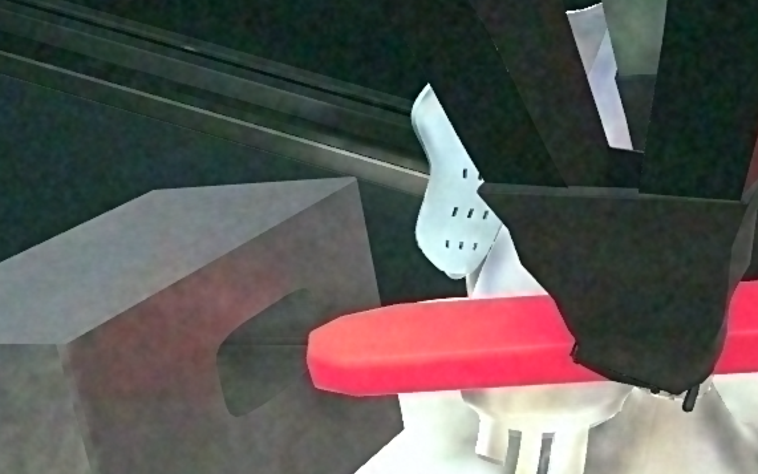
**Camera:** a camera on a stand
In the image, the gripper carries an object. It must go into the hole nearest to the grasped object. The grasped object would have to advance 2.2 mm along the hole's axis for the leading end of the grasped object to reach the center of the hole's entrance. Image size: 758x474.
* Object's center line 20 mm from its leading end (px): x=455, y=346
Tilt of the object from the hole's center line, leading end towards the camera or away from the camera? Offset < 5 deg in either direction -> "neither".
neither
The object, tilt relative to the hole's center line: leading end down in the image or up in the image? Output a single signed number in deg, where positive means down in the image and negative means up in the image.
+1
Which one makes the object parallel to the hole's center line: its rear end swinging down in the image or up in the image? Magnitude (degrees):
1 deg down
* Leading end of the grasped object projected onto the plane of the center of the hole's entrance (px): x=305, y=350
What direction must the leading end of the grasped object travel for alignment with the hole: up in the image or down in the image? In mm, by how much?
0.2 mm down
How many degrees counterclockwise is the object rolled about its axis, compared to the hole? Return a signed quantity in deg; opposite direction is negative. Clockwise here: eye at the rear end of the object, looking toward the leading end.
+5
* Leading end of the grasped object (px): x=319, y=350
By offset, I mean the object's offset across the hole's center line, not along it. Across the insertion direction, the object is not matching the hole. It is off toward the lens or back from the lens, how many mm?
Back from the lens, 7.7 mm.
